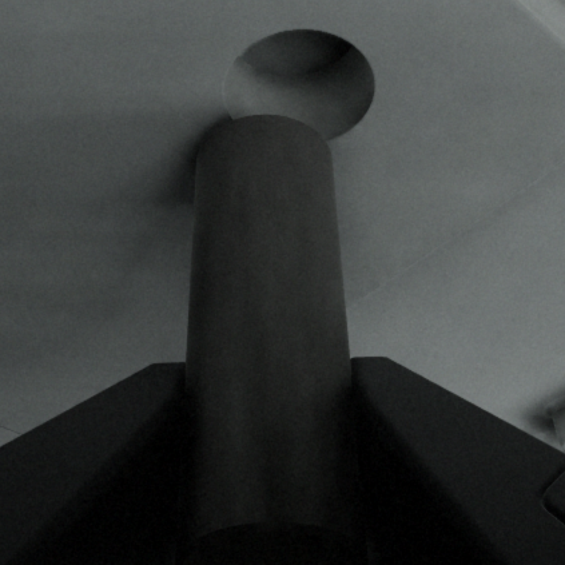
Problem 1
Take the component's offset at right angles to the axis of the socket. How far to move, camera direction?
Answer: 9.1 mm toward the camera.

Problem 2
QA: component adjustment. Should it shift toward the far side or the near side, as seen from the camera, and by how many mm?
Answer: Near side, 9.1 mm

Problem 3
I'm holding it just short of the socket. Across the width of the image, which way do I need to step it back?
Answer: To the right.

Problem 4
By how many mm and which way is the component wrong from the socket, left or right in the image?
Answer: 4.5 mm left

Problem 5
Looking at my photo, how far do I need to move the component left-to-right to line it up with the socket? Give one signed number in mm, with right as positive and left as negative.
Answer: +4.5 mm
